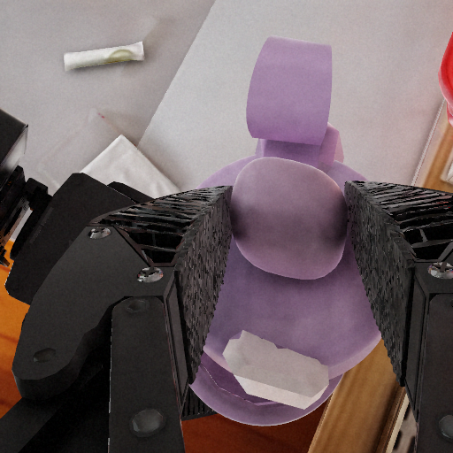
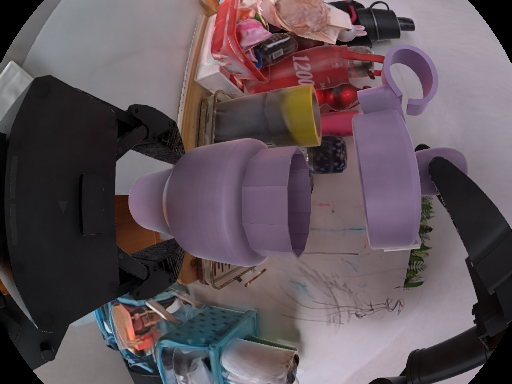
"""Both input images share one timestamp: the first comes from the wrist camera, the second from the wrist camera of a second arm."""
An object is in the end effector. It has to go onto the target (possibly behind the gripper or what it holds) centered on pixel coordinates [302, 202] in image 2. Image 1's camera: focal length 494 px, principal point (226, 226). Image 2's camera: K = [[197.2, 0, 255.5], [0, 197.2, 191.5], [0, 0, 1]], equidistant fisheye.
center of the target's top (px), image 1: (268, 322)
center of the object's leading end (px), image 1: (284, 276)
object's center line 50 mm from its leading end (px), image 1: (279, 211)
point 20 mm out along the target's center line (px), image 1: (272, 317)
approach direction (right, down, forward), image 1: [-0.01, 0.30, 0.95]
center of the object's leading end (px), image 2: (366, 181)
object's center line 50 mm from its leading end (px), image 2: (442, 170)
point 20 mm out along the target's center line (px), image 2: (332, 202)
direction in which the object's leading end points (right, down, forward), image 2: [-0.79, 0.12, 0.59]
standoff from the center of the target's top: 0.042 m
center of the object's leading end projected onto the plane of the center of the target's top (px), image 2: (301, 183)
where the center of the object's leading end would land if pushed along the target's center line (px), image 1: (273, 295)
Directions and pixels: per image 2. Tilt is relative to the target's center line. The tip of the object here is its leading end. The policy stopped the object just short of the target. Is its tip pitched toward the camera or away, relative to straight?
Its tip is pitched away from the camera.
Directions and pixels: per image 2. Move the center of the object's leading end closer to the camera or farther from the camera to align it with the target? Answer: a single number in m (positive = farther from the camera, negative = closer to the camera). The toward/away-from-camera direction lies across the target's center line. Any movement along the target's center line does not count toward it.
0.002
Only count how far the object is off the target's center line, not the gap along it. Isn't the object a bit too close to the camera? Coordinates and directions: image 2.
Yes
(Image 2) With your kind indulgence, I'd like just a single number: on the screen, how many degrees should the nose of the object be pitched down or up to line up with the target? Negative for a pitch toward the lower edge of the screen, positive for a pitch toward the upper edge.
+6°
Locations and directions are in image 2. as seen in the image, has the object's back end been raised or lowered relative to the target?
it's been raised.
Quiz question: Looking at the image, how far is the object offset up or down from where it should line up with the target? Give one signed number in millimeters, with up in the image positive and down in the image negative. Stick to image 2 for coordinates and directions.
+12 mm
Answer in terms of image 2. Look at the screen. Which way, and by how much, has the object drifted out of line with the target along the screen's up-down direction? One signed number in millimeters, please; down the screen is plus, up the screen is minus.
-12 mm
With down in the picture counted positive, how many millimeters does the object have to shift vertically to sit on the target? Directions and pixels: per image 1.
12 mm
